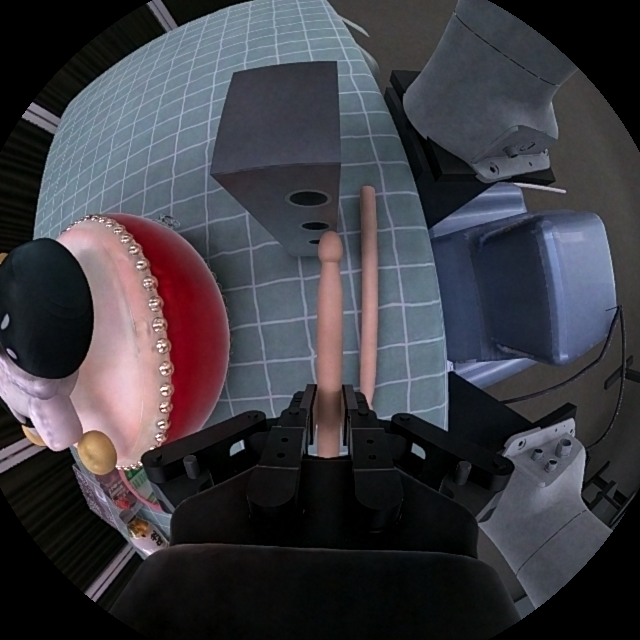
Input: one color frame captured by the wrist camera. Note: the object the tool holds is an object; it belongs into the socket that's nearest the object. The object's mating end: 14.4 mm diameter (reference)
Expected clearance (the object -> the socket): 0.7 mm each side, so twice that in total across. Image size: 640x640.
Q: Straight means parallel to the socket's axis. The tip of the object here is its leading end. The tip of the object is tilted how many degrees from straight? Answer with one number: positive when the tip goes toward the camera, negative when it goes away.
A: +2°
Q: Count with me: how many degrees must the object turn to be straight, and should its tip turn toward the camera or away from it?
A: 2 degrees, away from the camera.
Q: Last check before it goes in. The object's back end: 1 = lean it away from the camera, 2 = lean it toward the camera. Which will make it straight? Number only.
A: 2
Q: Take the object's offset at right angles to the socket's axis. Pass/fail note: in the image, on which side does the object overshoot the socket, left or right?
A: Right
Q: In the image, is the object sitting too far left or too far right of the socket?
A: Right
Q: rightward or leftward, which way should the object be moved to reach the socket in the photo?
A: leftward
